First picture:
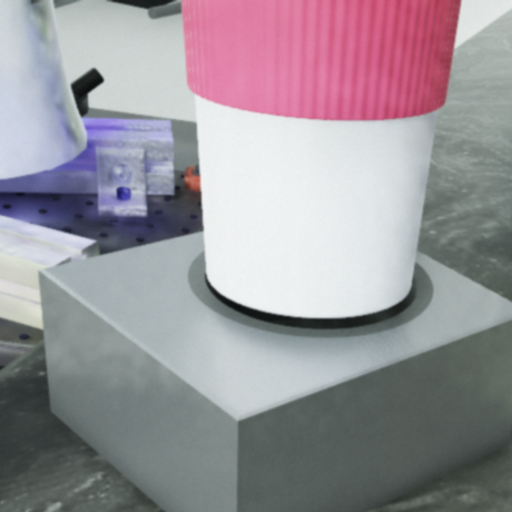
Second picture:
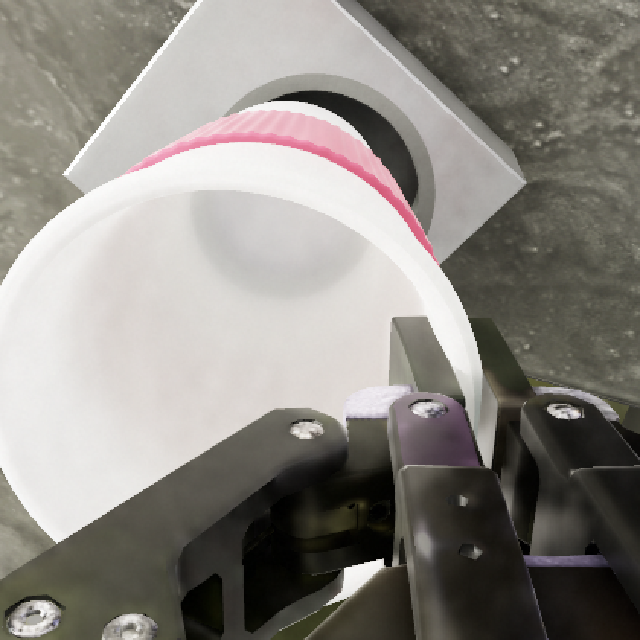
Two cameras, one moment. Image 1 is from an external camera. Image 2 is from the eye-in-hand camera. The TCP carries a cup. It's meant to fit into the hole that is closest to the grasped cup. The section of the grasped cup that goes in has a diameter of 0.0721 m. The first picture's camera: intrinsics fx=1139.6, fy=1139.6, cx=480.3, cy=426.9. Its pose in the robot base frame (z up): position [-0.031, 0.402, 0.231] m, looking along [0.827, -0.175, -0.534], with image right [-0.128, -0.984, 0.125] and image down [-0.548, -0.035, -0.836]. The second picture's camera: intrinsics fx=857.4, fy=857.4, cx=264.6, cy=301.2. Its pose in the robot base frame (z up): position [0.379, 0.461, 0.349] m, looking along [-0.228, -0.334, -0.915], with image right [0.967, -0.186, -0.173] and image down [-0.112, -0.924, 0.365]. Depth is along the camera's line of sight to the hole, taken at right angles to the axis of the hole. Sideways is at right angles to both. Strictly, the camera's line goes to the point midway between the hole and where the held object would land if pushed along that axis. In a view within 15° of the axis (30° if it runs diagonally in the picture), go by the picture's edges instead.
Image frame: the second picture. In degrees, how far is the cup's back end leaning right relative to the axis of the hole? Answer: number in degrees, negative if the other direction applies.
4

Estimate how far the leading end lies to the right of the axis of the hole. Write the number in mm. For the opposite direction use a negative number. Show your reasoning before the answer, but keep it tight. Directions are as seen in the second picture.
Leading end at (285, 199), hole at (313, 195)
Gap along the axis ≈ 3.9 mm
Pushed straight in, it lands at (287, 196)
Its miss has a component of 23.0 px left
Scale that way ≈ 2.83 px/mm
Offset = 23.0 / 2.83 = 8.1 mm
So: -8.1

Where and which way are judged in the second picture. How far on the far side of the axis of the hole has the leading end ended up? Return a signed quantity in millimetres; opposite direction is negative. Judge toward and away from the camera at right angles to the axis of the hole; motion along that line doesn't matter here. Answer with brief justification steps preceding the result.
The second picture: leading end at (285, 199), hole at (313, 195)
The first picture: leading end at (310, 280), hole at (312, 279)
Let g be the gap along the axis, d the offset away from the second picture's camera, and s the offset to the right in the second picture
s ≈ -8.1 mm
In the second picture it looks 5.3 mm out along the axis: 0.28 g + 0.96 d + 0.05 s = 5.3
In the first picture it looks -0.6 mm out along the axis: 0.9 g - 0.26 d + 0.35 s = -0.6
Solving: g = 3.9 mm, d = 4.8 mm
So: 4.8
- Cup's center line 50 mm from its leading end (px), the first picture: (316, 132)
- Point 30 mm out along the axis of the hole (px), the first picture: (317, 197)
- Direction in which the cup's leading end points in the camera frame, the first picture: [-0.11, 0.88, 0.46]
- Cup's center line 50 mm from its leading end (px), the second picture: (274, 239)
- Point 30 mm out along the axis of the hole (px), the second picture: (302, 219)
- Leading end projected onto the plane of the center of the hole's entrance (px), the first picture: (309, 291)
